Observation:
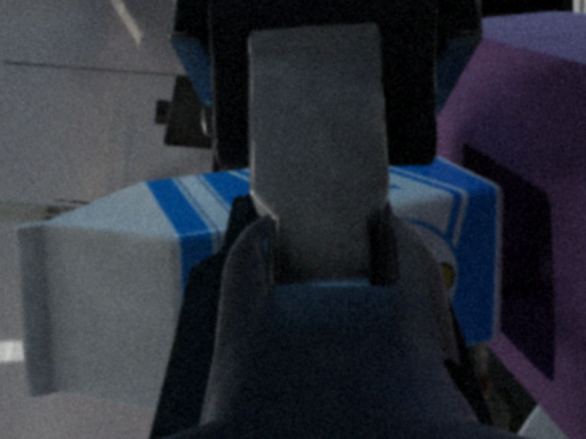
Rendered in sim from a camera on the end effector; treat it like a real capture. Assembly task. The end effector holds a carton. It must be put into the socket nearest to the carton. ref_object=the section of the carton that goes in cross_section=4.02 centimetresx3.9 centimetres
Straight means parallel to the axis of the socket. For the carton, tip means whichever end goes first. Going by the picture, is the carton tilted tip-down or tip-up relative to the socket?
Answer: tip-up

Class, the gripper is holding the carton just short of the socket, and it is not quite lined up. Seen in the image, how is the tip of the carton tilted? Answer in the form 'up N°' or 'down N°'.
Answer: up 2°

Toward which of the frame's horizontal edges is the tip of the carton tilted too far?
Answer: Toward the top edge

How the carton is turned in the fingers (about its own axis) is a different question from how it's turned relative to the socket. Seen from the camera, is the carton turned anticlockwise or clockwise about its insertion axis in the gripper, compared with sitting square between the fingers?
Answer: Clockwise

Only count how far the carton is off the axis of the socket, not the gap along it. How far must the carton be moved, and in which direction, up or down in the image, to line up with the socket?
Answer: 5.9 mm down

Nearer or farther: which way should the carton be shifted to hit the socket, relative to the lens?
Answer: Nearer

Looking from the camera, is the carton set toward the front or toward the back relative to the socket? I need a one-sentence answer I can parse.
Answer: It is set toward the back.

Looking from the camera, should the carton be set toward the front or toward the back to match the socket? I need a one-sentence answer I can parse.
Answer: It should be set toward the front.

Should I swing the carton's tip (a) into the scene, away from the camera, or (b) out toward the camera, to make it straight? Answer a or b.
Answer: b
